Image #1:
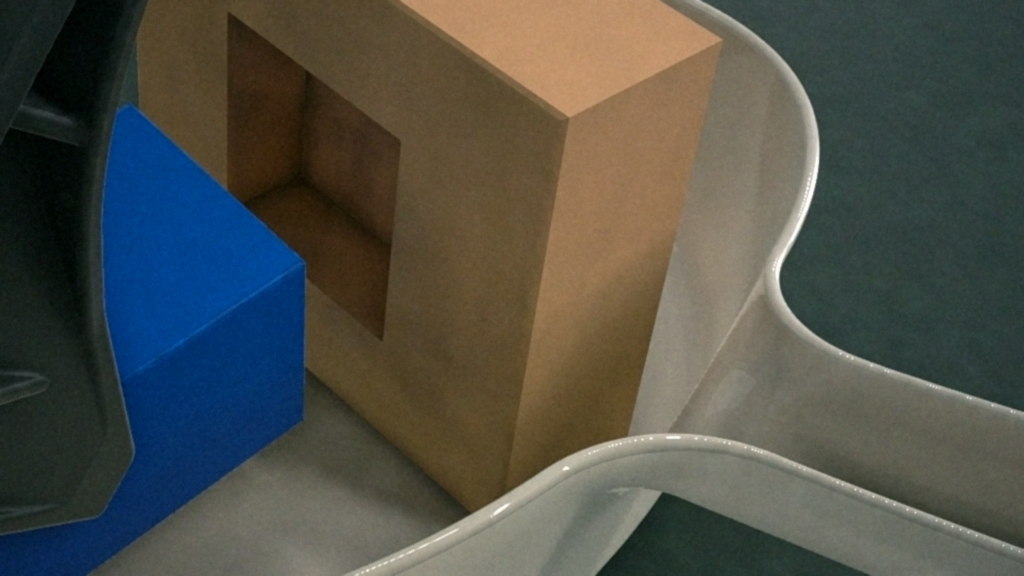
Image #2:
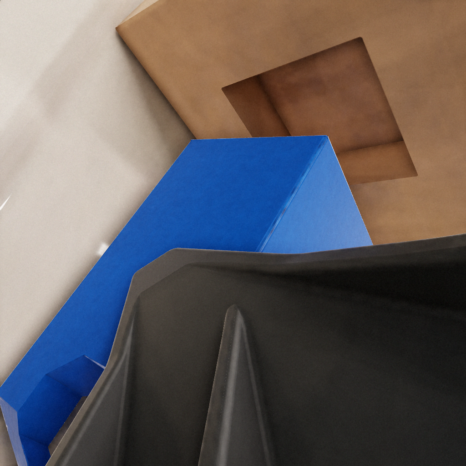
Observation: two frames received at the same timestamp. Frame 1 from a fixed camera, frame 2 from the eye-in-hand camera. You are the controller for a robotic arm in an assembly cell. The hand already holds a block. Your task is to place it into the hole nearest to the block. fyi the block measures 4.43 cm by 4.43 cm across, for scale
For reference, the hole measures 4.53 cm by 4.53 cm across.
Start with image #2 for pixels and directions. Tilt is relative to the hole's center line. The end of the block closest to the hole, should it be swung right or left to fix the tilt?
It should be swung left.
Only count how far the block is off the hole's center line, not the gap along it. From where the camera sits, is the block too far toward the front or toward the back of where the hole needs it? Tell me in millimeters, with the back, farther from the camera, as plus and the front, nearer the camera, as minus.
+7.0 mm
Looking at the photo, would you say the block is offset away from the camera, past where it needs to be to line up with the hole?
Yes
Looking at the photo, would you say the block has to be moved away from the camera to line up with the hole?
No
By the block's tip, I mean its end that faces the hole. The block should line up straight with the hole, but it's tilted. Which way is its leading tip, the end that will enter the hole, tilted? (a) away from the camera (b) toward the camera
b
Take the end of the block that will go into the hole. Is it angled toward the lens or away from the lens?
Toward the lens
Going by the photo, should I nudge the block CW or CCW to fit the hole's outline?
Nudge it 6° CCW.
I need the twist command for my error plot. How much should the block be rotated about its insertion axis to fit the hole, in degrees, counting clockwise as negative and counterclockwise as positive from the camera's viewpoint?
6°
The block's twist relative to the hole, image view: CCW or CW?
CW
